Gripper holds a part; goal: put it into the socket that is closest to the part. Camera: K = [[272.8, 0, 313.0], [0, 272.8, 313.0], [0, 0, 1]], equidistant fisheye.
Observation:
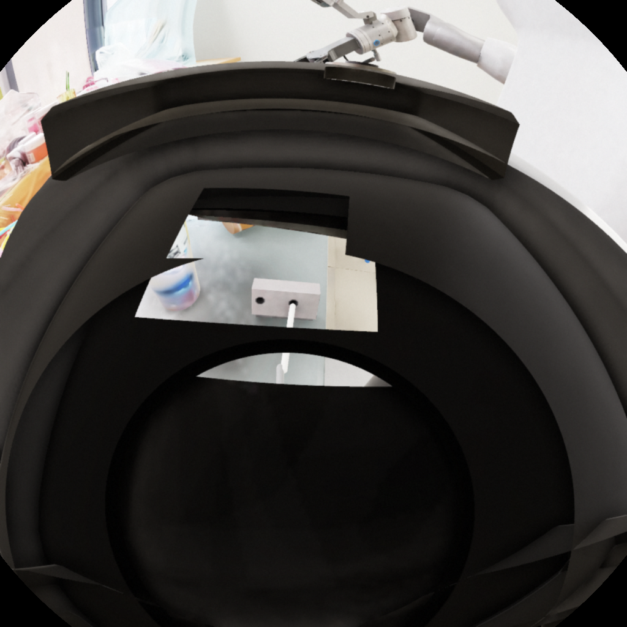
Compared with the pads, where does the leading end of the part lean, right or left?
right
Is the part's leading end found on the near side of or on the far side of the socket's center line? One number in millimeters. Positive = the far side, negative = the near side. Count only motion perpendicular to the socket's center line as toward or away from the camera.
0.0
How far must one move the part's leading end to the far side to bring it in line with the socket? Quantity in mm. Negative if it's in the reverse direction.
0.0
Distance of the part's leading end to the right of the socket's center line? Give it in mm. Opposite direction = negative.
-0.6
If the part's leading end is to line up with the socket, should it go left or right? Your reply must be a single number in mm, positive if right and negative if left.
0.6
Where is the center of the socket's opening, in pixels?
[293, 303]
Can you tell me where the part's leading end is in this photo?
[292, 304]
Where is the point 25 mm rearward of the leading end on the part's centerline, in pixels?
[292, 319]
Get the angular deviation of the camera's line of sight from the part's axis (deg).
38°
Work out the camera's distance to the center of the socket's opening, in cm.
29.4 cm
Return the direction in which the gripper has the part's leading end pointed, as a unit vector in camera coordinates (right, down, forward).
[-0.03, -0.64, 0.77]
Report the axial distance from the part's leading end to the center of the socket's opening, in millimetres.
2.4 mm
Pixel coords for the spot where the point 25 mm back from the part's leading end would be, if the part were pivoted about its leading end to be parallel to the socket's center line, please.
[292, 319]
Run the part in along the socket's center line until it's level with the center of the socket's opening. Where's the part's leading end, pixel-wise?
[292, 303]
